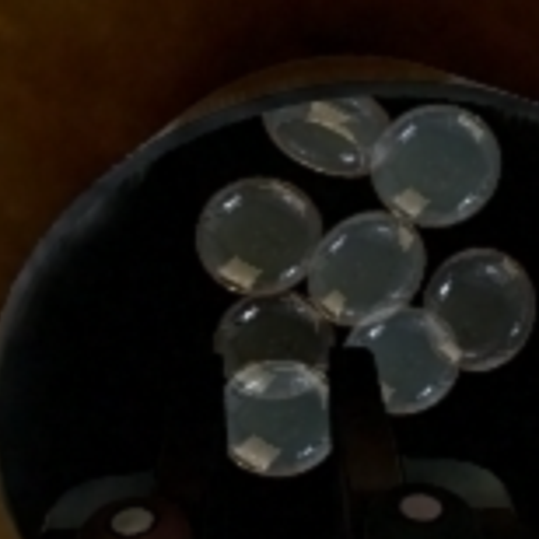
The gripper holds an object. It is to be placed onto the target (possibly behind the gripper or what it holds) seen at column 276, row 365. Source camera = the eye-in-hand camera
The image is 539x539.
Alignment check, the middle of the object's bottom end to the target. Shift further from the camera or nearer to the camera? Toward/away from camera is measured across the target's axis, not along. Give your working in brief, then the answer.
Leading end at (278, 404), target at (276, 365)
Gap along the axis ≈ 3.0 mm
Pushed straight on, it lands at (278, 391)
Its miss has a component of 26.2 px further from the camera
Scale that way ≈ 5.44 px/mm
Offset = 26.2 / 5.44 = 4.8 mm
So: Nearer

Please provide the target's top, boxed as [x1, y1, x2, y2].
[238, 334, 313, 396]

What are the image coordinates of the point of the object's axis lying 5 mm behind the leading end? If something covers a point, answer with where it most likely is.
(279, 424)

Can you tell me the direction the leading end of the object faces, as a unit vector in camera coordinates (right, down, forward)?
[-0.03, -0.36, 0.93]

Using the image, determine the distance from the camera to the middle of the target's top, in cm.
15.8 cm

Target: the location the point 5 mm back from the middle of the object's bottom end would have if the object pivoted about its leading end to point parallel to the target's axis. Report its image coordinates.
(279, 425)
